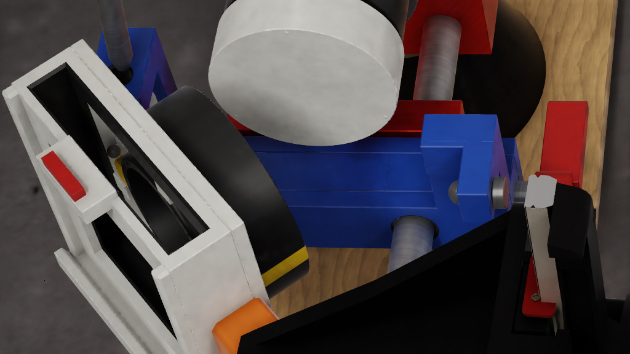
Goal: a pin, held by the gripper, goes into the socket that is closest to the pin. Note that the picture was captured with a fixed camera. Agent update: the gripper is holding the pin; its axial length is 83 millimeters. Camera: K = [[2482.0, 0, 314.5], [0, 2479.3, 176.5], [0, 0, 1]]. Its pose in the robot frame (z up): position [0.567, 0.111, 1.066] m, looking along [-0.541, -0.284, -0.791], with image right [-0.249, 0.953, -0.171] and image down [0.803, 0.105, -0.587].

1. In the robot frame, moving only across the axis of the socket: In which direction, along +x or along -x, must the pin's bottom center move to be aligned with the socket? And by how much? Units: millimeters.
3.0 mm +x
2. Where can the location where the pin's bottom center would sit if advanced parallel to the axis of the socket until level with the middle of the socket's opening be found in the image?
(123, 68)
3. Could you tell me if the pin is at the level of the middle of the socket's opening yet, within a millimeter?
Yes
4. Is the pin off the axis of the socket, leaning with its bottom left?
Yes
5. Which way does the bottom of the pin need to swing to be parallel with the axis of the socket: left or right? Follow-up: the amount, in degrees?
5 degrees right
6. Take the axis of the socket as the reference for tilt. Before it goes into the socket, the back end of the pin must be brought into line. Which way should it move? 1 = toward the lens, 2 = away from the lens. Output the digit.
2
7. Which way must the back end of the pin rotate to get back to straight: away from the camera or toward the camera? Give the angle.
Away from the camera, 3°
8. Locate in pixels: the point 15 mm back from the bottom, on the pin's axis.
(116, 33)
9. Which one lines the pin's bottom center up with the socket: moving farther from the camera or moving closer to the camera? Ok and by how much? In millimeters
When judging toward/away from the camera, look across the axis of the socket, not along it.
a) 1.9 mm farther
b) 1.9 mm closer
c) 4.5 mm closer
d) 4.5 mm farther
b
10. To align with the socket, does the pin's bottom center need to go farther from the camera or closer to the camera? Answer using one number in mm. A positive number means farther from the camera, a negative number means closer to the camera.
-1.9
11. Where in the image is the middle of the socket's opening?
(117, 75)
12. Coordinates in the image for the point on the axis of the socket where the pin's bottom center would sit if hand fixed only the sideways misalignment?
(116, 73)
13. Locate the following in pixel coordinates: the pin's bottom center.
(123, 66)
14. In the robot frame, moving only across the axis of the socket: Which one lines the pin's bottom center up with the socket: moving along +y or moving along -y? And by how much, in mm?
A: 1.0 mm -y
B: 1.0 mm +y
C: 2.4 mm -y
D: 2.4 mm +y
A
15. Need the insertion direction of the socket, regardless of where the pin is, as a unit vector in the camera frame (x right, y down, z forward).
[0.17, 0.59, 0.79]
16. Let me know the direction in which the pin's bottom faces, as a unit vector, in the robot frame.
[0.01, -0.10, -0.99]
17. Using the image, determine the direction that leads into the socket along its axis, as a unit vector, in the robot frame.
[0.00, 0.00, -1.00]
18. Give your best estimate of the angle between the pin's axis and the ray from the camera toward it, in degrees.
39
